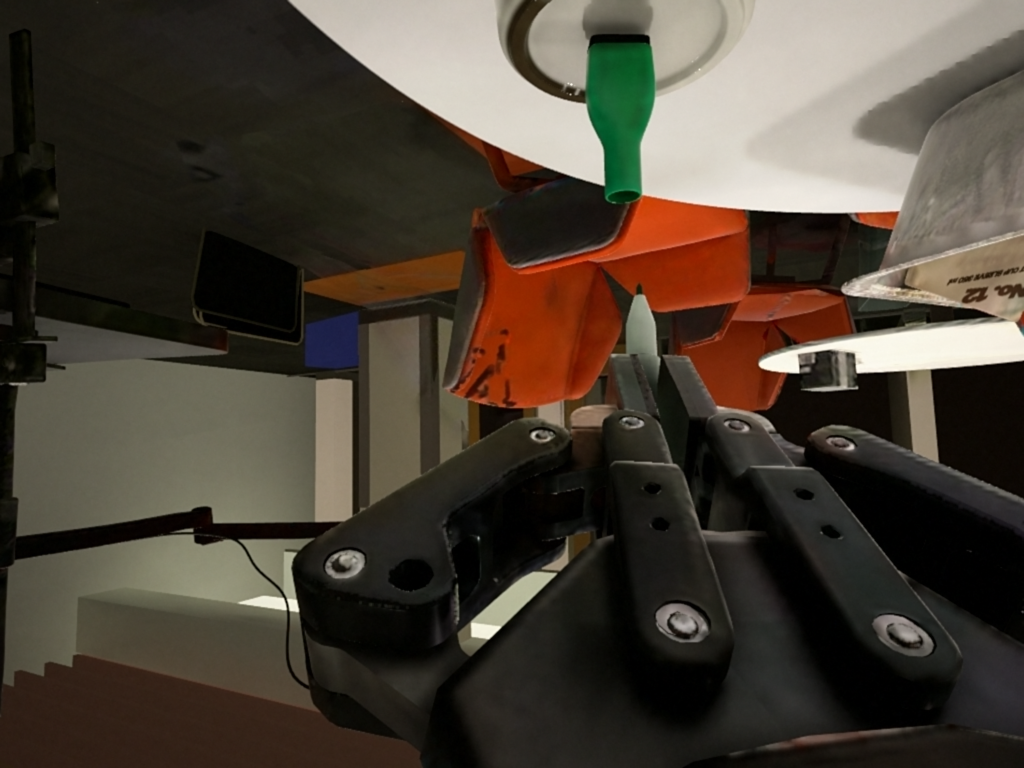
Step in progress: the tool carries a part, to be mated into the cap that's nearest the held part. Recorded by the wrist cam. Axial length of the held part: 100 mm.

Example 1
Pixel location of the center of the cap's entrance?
(623, 196)
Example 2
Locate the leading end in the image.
(639, 281)
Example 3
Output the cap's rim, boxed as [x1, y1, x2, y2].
[607, 190, 639, 202]
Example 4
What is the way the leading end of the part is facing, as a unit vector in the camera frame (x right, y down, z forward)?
[0.03, -0.95, 0.32]
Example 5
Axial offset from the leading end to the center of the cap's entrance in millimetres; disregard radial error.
24.1 mm
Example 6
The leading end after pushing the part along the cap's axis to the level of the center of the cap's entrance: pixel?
(636, 202)
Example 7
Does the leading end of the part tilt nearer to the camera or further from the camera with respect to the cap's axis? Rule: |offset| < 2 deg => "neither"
Further
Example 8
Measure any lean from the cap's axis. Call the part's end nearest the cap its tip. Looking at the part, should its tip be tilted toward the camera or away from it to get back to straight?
toward
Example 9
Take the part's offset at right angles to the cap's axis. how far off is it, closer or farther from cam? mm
farther, 5.3 mm
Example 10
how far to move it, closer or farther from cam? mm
closer, 5.3 mm
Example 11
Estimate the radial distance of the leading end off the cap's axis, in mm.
6.4
